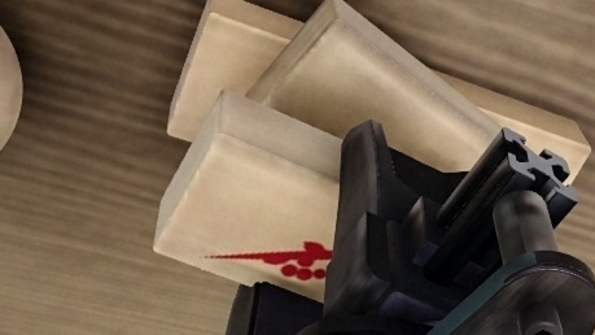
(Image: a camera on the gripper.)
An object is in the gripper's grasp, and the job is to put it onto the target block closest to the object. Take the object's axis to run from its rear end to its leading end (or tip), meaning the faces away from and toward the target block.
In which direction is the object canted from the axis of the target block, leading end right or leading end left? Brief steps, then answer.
Leading end at (336,206)
10 mm back along its center line: (338,240)
If it were straight, that would be at (339,235)
The difference has a component of 2.7 px left
At about 5.38 px/mm, that's 2.7 / 5.38 = 0.5 mm
Its rear end leans asin(0.5 / 10) = 3° that way, so its leading end points right
Answer: right
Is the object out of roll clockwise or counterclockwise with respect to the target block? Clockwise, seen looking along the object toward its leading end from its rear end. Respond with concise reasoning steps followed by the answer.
Across its leading end, its midline runs from (189,146) to (466,260)
Matched to the target block, that would run from (206,123) to (448,279)
So it's rolled about 11° counterclockwise
Answer: counterclockwise
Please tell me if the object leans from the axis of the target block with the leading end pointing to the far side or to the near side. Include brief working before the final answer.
If it were straight, the object would be seen about 32° from end-on
It's seen about 38° from end-on
Its rear end leans 38 - 32 = 6° to the far side, so its leading end points to the near side
Answer: near side
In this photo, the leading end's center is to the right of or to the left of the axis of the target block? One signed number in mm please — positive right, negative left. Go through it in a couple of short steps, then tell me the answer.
Leading end at (336,206), target block at (402,159)
Gap along the axis ≈ 13.5 mm
Pushed straight on, it lands at (331,172)
Its miss has a component of 72.1 px left
Scale that way ≈ 4.87 px/mm
Offset = 72.1 / 4.87 = 14.8 mm
Answer: -14.8
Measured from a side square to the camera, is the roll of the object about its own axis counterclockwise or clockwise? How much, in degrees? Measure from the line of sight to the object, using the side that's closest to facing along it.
32° clockwise
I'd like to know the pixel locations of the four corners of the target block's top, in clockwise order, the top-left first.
(336,15), (554,186), (457,278), (239,129)
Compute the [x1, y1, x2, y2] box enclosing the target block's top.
[239, 15, 554, 278]
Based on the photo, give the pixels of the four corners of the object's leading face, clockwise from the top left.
(222,86), (507,211), (428,305), (159,202)
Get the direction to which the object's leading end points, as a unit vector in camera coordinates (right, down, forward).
[-0.04, -0.64, 0.77]
